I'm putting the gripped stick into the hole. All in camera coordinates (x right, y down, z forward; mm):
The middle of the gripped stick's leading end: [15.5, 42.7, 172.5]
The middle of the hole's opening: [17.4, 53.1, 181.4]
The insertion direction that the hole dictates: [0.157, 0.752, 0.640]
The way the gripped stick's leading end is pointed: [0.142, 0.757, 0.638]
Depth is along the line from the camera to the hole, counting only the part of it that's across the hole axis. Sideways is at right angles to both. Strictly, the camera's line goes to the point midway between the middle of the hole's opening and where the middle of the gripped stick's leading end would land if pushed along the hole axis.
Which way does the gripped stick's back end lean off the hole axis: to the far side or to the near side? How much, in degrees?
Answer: 0°
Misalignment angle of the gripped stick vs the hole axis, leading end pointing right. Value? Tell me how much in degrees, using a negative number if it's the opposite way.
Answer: -1
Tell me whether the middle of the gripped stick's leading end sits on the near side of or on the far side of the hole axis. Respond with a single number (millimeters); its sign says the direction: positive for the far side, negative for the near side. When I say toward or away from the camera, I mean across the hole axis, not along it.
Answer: 0.0
